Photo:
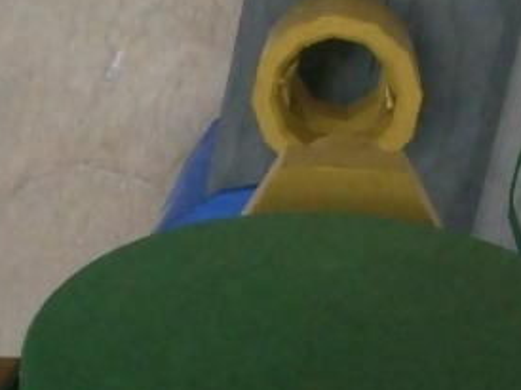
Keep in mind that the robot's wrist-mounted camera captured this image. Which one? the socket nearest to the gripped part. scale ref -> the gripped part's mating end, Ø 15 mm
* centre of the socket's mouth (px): (336, 98)
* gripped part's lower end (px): (344, 181)
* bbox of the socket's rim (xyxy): [273, 37, 399, 159]
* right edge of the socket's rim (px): (399, 104)
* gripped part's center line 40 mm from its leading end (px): (335, 323)
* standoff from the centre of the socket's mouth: 3.54 cm
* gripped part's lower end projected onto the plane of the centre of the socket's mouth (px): (349, 100)

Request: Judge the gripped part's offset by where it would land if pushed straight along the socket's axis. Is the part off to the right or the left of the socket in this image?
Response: The right

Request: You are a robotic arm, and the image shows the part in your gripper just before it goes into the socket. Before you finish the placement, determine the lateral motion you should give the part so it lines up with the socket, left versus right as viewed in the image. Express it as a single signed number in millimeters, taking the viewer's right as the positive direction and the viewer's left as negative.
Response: -2.3 mm

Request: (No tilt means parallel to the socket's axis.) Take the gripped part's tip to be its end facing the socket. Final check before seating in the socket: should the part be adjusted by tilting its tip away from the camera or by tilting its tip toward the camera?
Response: It should be adjusted by tilting its tip 2° toward the camera.
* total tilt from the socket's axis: 2 deg
